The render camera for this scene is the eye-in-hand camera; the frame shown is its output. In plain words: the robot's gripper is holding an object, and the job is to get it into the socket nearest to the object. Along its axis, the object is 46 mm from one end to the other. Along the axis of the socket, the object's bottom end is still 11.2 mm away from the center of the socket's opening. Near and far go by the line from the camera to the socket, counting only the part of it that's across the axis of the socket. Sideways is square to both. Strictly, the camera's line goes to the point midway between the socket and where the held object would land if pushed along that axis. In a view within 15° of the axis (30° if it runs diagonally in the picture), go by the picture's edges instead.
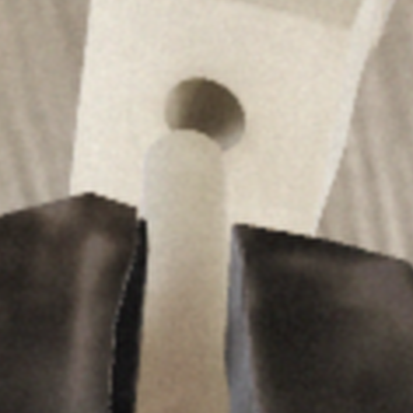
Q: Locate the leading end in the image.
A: (184, 164)
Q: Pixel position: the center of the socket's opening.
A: (204, 116)
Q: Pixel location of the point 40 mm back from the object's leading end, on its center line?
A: (180, 407)
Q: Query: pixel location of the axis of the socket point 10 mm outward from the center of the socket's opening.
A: (181, 159)
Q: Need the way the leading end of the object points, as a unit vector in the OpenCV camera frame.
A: [-0.04, -0.40, 0.92]
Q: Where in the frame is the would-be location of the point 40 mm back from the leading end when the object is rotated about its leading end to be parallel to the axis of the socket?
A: (58, 398)
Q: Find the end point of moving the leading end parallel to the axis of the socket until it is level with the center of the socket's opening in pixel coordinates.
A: (210, 115)
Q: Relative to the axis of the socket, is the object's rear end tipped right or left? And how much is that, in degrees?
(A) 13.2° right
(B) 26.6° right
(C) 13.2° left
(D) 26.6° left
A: A
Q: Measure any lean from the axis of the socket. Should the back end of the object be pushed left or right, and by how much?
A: Left, 13.2°
